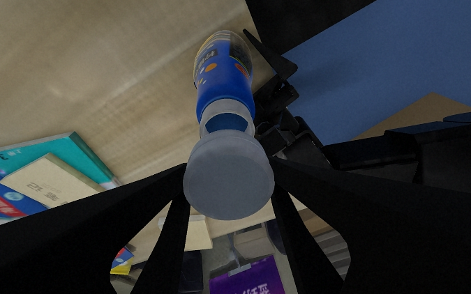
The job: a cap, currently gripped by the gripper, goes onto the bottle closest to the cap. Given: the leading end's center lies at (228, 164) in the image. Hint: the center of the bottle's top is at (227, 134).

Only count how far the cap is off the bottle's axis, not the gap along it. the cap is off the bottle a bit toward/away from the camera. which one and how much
away, 3.2 mm

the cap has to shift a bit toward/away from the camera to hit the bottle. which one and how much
toward, 3.2 mm

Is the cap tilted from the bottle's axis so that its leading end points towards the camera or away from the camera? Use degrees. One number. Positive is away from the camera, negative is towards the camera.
11

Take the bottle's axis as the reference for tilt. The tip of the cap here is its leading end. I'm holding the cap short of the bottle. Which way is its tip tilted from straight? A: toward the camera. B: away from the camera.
B
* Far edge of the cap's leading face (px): (229, 194)
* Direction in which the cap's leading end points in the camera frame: [-0.05, -0.45, 0.89]
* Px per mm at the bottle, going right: 1.6
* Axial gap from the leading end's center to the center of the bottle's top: 24.1 mm
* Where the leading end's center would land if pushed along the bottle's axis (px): (226, 138)
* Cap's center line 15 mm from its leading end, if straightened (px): (229, 186)
